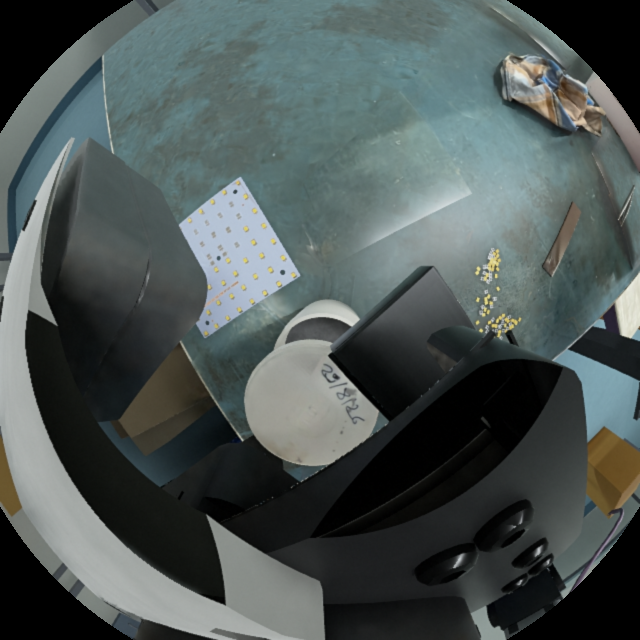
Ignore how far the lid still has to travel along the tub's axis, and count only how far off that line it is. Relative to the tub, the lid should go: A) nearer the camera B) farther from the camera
A
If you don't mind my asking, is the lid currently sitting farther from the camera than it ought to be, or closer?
farther
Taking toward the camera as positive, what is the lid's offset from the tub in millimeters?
-15.9 mm
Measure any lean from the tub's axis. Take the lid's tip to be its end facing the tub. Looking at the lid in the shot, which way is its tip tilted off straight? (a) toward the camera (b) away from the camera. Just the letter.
b
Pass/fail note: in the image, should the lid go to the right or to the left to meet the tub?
To the right
